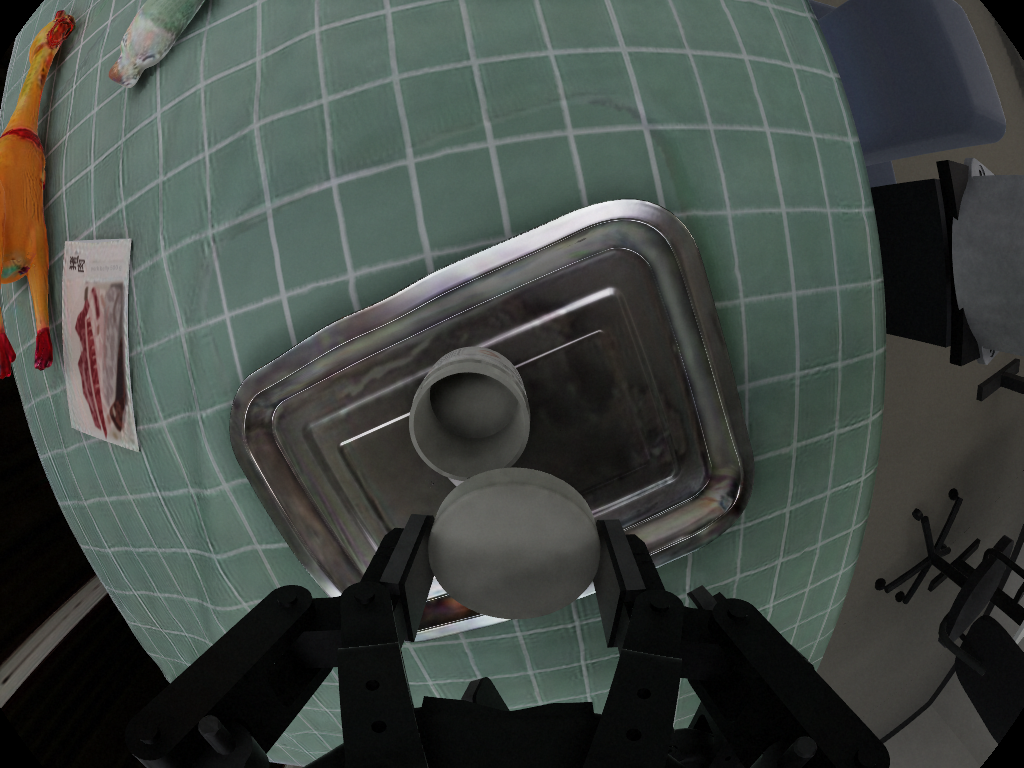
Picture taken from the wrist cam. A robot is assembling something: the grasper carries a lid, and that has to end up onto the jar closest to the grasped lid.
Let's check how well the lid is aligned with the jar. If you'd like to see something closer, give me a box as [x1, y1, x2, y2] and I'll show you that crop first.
[260, 360, 600, 700]
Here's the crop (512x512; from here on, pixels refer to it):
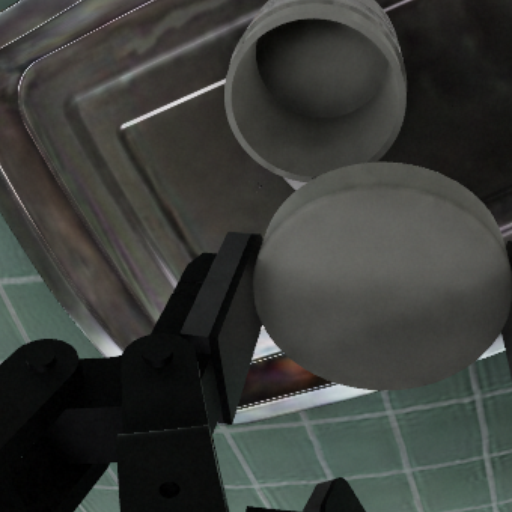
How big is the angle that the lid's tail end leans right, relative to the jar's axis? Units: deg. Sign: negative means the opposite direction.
-4
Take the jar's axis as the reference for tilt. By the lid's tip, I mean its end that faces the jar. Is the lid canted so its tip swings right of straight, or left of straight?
Right
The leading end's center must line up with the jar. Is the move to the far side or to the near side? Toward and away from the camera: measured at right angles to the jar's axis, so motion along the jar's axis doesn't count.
near side
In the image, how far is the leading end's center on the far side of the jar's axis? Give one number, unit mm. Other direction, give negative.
27
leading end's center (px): (383, 270)
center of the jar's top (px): (314, 101)
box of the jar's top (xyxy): [224, 12, 405, 182]
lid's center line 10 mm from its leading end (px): (382, 298)
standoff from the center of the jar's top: 35 mm
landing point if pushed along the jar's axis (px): (377, 196)
